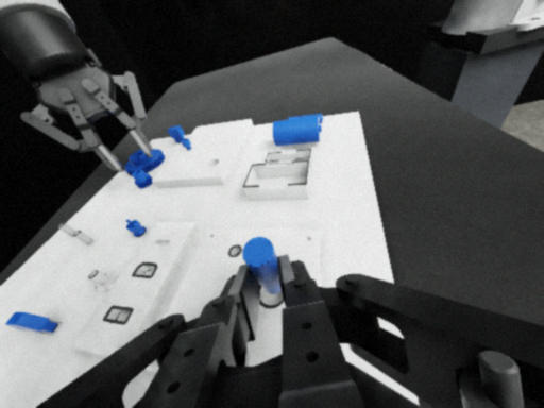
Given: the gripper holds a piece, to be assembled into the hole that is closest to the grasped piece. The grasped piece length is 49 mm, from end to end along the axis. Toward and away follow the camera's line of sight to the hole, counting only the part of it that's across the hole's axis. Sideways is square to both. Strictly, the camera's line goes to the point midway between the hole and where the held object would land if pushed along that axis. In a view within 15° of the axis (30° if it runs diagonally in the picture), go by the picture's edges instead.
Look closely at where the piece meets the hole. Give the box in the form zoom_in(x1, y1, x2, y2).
zoom_in(210, 200, 340, 330)
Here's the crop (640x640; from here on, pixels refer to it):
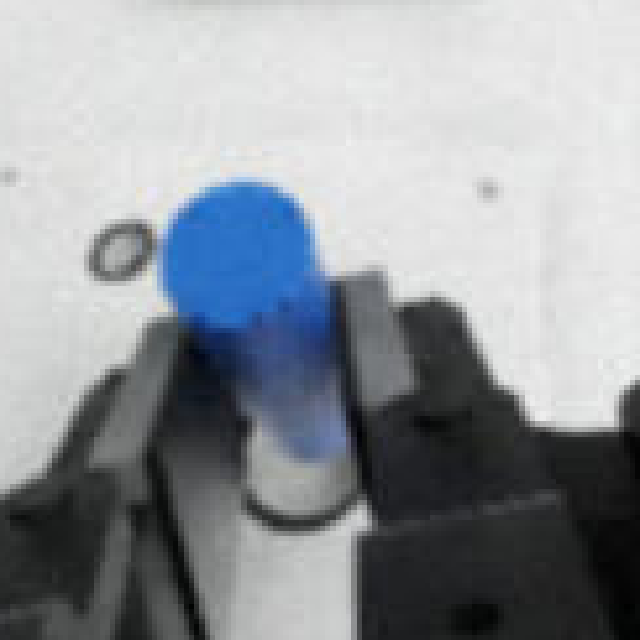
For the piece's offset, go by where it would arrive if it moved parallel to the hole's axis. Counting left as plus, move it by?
4.5 mm
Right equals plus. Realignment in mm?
-4.5 mm
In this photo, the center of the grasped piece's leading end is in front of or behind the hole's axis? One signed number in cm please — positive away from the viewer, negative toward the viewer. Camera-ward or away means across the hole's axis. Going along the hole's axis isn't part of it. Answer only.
0.11
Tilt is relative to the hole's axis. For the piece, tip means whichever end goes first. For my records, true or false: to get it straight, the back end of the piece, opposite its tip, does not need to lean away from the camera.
False
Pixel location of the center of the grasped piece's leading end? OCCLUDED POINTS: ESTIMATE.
(312,402)
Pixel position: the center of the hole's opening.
(302,453)
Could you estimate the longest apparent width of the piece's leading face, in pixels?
119 px
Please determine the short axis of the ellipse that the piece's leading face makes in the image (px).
113 px
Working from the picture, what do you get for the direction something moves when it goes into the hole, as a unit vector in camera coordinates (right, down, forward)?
[0.22, 0.68, 0.69]
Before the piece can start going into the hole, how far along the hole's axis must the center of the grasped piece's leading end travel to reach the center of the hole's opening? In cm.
0.93 cm
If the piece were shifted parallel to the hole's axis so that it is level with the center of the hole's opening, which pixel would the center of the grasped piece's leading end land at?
(327,430)
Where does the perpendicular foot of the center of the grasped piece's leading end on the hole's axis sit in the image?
(287,426)
